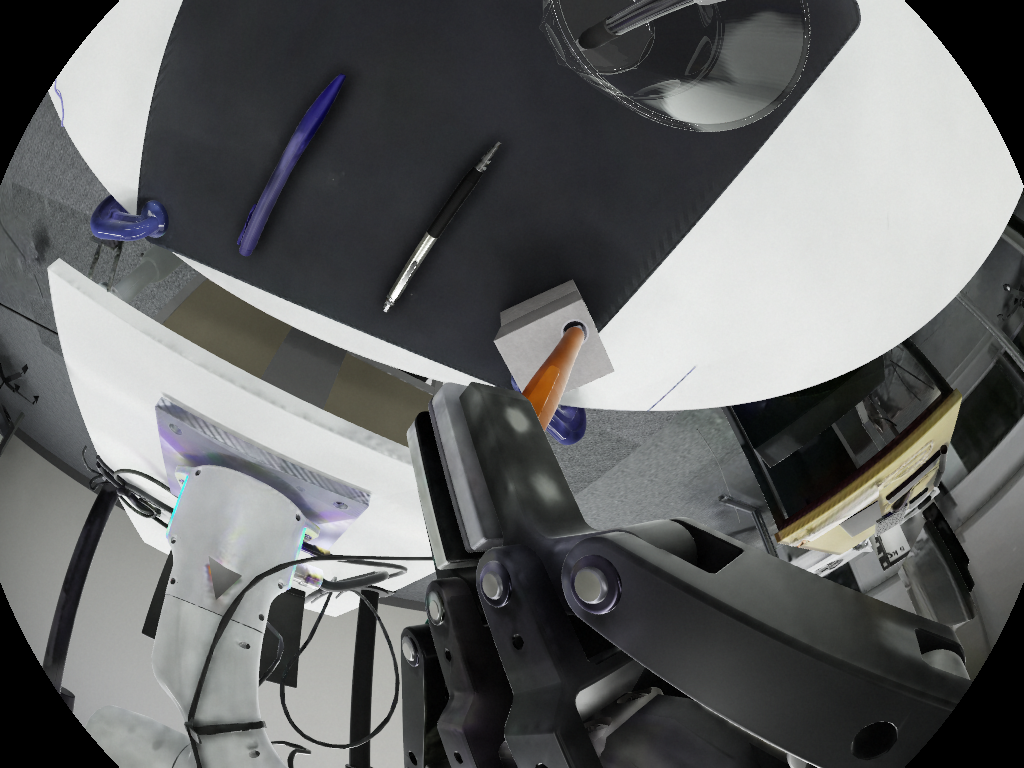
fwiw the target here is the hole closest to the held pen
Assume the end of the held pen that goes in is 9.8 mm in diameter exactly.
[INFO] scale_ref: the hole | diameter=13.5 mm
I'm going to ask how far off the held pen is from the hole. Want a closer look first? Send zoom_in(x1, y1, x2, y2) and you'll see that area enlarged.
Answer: zoom_in(540, 280, 640, 380)
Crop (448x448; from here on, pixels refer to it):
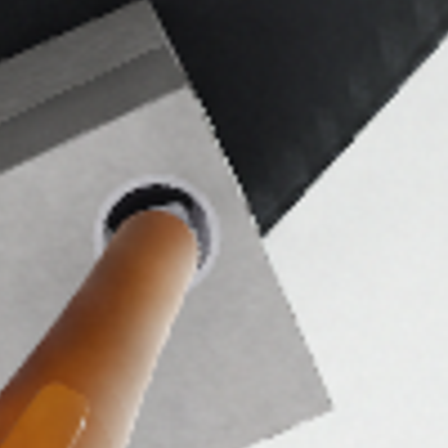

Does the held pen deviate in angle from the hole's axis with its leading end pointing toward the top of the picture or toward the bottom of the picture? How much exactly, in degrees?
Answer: 1 degree up

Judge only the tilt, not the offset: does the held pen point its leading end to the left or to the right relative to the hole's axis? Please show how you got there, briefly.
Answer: Leading end at (176, 213)
50 mm back along its center line: (107, 339)
If it were straight, that would be at (218, 334)
The difference has a component of 109.7 px to the left
At about 10.58 px/mm, that's 109.7 / 10.58 = 10.4 mm
Its rear end leans asin(10.4 / 50) = 12° that way, so its leading end points to the right
Final answer: right

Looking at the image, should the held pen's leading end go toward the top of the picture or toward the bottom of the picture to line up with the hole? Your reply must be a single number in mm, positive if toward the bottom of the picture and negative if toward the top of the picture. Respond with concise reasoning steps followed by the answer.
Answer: Leading end at (176, 213), hole at (156, 237)
Gap along the axis ≈ 2.1 mm
Pushed straight in, it lands at (175, 209)
Its miss has a component of 28.7 px toward the top of the picture
Scale that way ≈ 7.89 px/mm
Offset = 28.7 / 7.89 = 3.6 mm
Final answer: 3.6

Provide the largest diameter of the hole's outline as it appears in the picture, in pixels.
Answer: 109

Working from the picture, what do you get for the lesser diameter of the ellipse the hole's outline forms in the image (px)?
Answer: 105

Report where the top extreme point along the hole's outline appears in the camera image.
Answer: (159, 183)

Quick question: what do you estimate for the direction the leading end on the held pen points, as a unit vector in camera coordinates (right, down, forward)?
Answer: [0.30, -0.38, 0.88]

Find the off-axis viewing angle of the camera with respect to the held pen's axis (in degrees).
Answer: 16

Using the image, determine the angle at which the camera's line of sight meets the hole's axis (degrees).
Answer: 14
